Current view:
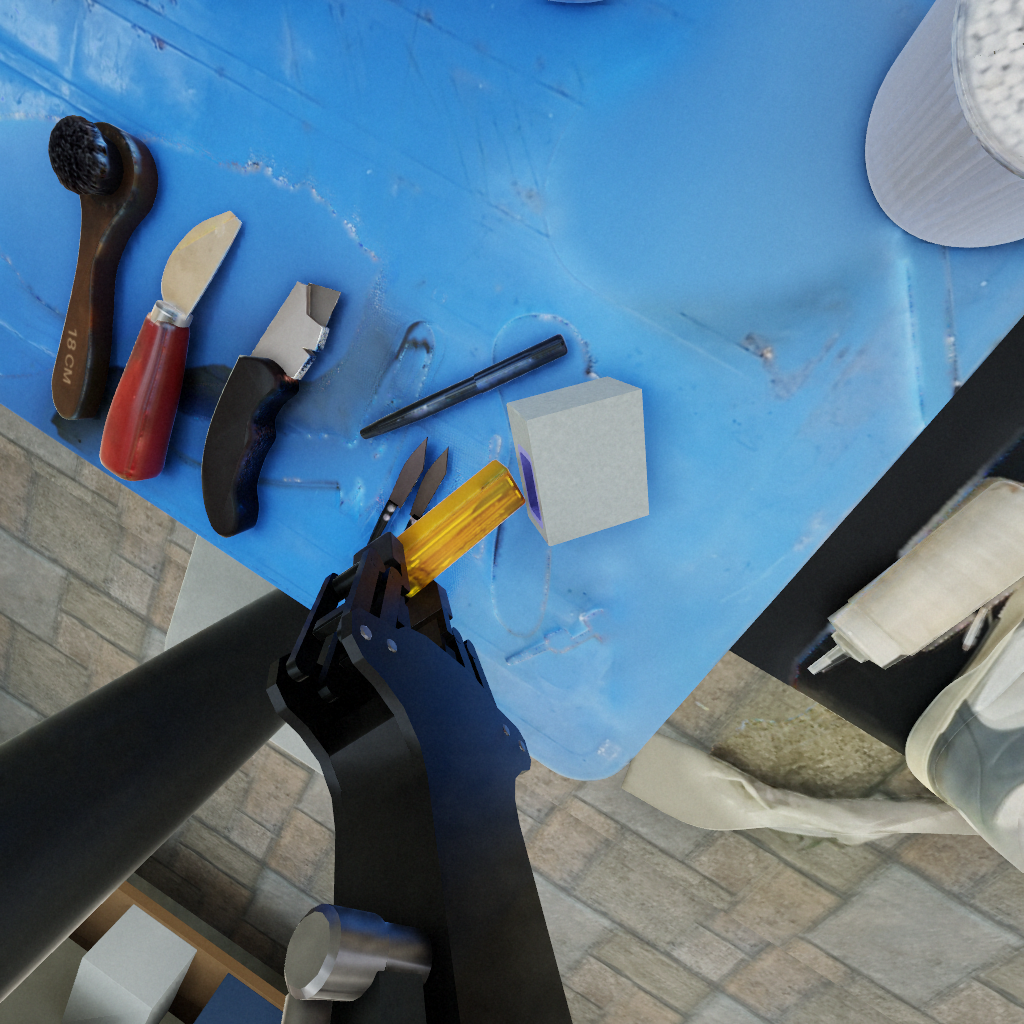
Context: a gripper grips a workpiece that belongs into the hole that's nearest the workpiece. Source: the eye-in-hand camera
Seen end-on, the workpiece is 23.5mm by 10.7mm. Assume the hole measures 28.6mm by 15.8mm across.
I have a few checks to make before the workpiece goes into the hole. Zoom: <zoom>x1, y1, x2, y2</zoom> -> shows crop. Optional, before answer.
<zoom>340, 330, 620, 610</zoom>
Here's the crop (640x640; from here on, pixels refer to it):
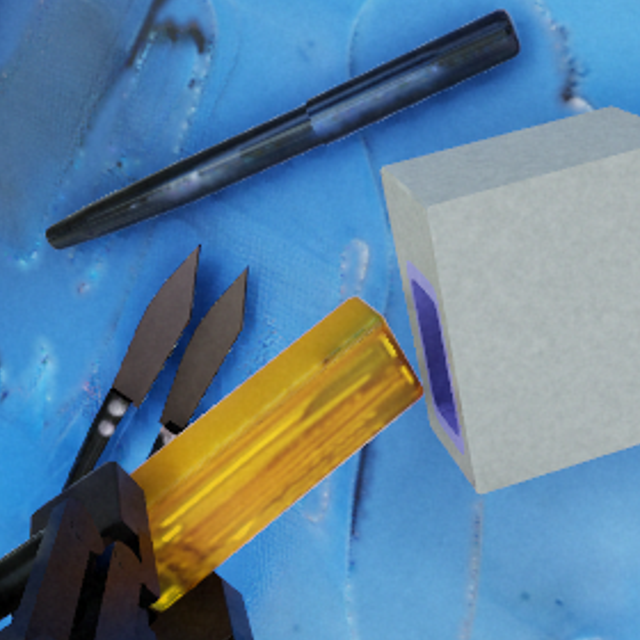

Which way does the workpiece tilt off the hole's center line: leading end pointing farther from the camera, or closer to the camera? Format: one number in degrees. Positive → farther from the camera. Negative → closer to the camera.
1

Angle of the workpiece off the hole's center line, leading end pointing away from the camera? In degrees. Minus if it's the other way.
1

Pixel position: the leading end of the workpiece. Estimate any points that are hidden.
x=393, y=343

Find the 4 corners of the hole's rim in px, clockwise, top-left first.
x=410, y=275, x=435, y=302, x=460, y=441, x=435, y=406

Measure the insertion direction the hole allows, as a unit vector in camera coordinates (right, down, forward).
[0.95, -0.29, 0.16]

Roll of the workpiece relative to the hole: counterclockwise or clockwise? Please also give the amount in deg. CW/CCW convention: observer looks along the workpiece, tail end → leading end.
clockwise, 13 deg

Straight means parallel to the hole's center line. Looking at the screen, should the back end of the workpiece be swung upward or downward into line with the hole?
upward

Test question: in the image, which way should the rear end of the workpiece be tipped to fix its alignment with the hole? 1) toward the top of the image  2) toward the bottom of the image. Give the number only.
1

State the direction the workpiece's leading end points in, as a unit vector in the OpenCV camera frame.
[0.76, -0.63, 0.14]

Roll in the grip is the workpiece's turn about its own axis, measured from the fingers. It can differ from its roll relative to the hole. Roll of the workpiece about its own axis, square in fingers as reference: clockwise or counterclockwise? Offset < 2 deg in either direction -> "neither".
clockwise

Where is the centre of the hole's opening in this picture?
x=435, y=358

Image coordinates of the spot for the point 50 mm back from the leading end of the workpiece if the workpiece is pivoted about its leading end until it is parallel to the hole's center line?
x=130, y=419

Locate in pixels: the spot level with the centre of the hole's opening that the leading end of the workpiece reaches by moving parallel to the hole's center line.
x=428, y=332

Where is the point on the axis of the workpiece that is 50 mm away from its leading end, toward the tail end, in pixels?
x=182, y=515
